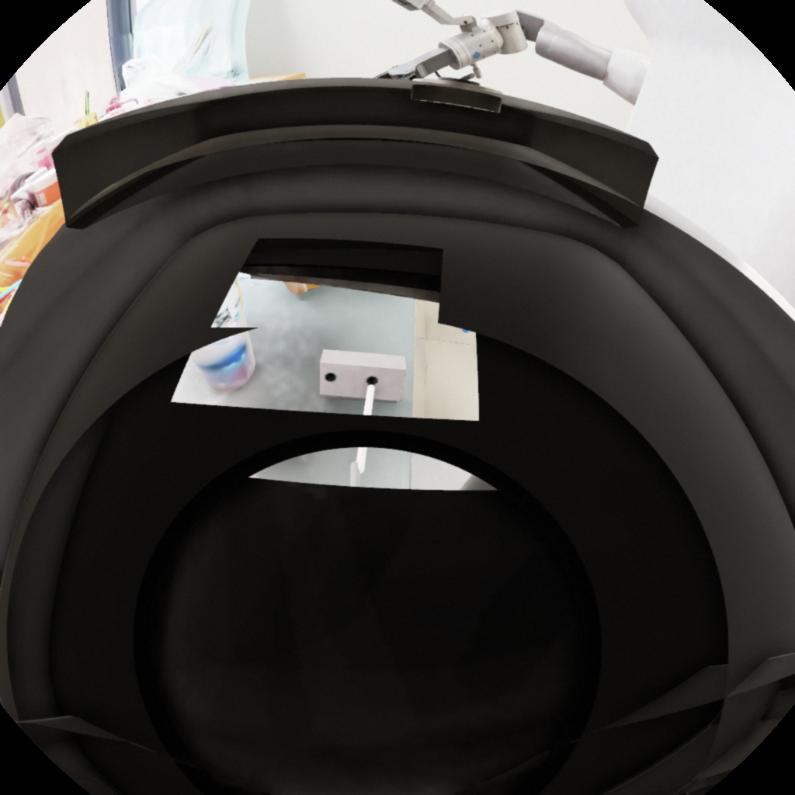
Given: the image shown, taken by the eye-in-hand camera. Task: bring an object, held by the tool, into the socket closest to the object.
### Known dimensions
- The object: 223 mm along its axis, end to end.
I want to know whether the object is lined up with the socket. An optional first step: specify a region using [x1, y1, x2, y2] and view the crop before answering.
[340, 330, 440, 430]
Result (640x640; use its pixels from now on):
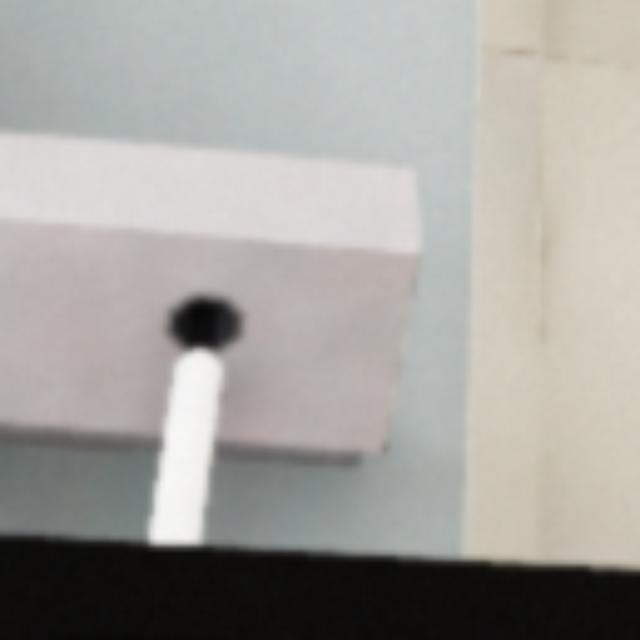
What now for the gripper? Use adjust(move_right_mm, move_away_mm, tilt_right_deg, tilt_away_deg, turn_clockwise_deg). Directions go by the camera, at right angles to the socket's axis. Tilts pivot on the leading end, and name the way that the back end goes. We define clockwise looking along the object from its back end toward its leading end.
adjust(0.6, 0.0, 0, -1, 0)
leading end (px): (199, 359)
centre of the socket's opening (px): (205, 324)
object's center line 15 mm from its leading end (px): (196, 432)
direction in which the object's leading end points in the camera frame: [-0.03, -0.64, 0.77]
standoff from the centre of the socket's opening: 8 mm
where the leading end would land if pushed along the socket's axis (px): (200, 324)
